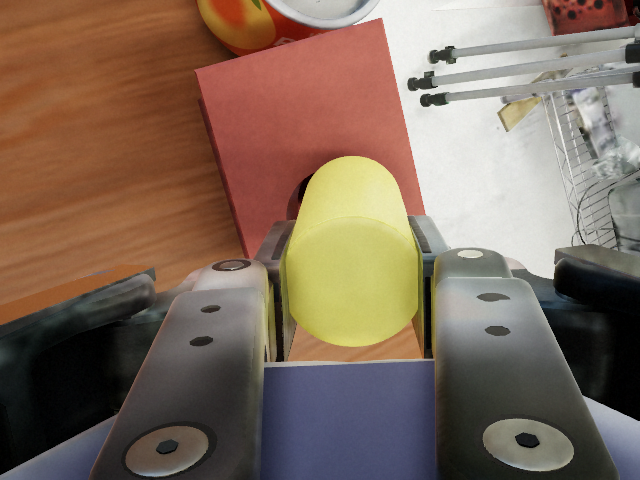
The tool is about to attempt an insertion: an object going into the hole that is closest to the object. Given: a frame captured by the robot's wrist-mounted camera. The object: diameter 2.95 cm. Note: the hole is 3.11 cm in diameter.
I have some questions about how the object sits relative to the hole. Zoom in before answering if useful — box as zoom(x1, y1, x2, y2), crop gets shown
zoom(280, 70, 510, 300)
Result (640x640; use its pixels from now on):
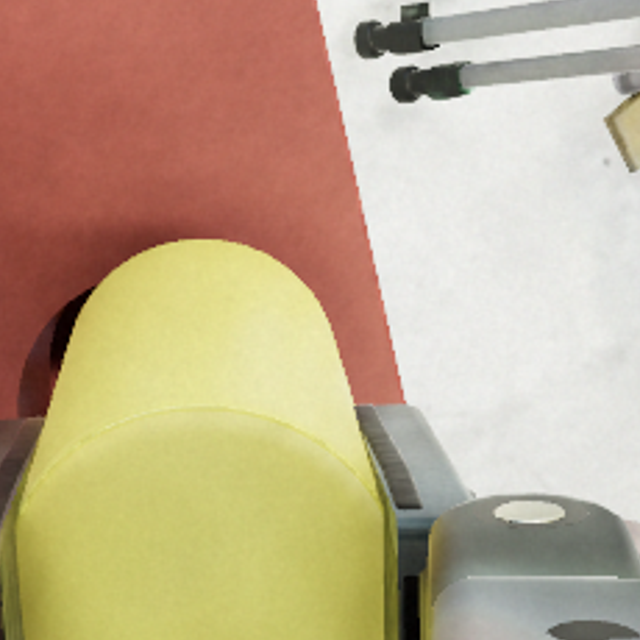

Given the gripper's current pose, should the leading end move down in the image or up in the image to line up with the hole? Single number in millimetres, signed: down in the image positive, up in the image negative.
5

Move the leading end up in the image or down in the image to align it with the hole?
Down

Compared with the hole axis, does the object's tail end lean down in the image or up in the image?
Down

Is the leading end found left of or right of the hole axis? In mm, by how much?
Right, 5 mm

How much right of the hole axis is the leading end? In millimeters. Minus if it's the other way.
5

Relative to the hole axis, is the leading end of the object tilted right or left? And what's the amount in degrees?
0°
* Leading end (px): [201, 372]
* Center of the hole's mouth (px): [154, 410]
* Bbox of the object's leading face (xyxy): [67, 239, 336, 497]
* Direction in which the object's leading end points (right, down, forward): [0.06, -0.34, 0.94]
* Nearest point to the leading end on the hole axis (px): [153, 416]
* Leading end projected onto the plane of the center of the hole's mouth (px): [201, 367]
